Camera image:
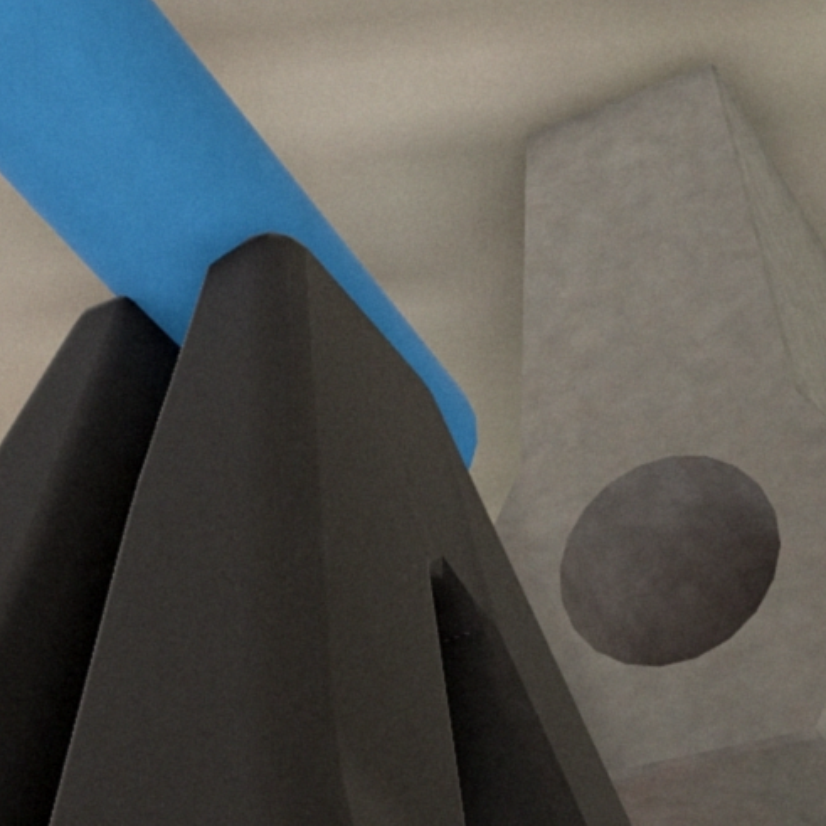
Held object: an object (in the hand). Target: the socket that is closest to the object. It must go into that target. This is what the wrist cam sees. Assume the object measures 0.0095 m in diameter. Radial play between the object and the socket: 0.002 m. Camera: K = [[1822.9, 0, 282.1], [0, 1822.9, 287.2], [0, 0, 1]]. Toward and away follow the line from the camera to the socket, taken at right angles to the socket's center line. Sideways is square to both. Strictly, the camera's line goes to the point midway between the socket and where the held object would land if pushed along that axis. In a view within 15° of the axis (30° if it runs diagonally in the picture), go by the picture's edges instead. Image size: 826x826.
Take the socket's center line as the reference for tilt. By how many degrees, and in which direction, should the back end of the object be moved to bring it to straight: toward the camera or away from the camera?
4.7°, away from the camera

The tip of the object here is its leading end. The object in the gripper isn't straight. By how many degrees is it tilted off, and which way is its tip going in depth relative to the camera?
4.7°, tip away from the camera

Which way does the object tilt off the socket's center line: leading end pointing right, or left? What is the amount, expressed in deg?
3.0° left

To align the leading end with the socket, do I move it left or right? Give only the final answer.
right

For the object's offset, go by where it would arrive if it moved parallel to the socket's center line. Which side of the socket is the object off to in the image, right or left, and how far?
Left, 7 mm

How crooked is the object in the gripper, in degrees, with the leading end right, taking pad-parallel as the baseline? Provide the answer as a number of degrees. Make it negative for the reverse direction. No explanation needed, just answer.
-2.4
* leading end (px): (398,460)
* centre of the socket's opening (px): (666,557)
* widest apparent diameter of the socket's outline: 234 px
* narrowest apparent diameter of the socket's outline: 194 px
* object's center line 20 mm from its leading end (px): (209,242)
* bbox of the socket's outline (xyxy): [559, 455, 779, 665]
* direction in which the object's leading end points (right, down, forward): [0.46, 0.54, 0.71]
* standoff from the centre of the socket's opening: 21 mm
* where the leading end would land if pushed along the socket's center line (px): (571,632)
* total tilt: 5.6°
